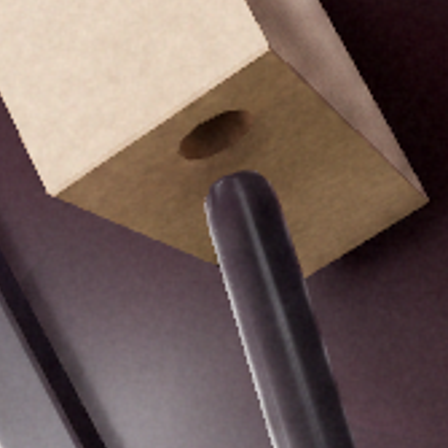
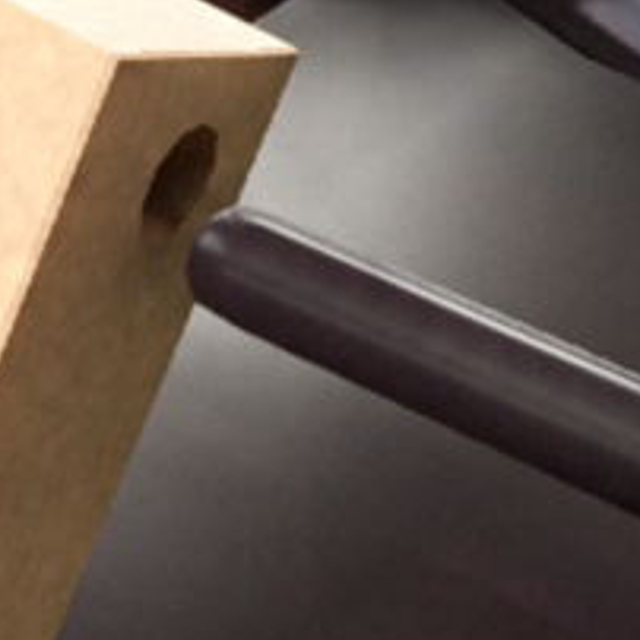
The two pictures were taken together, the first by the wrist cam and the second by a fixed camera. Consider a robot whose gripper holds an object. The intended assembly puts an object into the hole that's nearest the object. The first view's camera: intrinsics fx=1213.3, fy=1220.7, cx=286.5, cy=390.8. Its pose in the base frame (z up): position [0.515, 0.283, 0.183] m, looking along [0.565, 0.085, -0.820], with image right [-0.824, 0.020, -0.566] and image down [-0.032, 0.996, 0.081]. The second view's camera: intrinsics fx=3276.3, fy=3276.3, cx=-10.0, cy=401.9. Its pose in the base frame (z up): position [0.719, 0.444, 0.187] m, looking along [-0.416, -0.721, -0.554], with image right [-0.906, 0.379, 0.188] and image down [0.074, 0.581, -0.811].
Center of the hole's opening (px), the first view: (216, 135)
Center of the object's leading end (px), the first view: (235, 185)
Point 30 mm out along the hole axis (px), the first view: (330, 356)
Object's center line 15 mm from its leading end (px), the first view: (270, 299)
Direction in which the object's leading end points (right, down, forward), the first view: [-0.28, -0.92, 0.27]
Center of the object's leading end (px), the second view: (215, 252)
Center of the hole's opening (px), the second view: (179, 183)
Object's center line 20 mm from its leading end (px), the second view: (436, 354)
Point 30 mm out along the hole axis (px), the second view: (525, 367)
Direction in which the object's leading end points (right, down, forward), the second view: [-0.74, -0.38, 0.55]
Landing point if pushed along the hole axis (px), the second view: (155, 220)
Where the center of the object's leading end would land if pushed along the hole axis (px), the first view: (216, 148)

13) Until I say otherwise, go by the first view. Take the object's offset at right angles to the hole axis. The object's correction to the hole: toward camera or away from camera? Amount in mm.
Toward camera, 3 mm.

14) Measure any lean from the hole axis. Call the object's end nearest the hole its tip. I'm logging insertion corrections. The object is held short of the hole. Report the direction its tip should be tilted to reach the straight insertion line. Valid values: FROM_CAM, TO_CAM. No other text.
TO_CAM

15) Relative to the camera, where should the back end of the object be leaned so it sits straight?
Away from the camera

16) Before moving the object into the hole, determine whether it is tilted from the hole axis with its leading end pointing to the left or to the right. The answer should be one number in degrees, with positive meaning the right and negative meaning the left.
9

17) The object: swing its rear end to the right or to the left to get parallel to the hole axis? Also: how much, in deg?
9° right
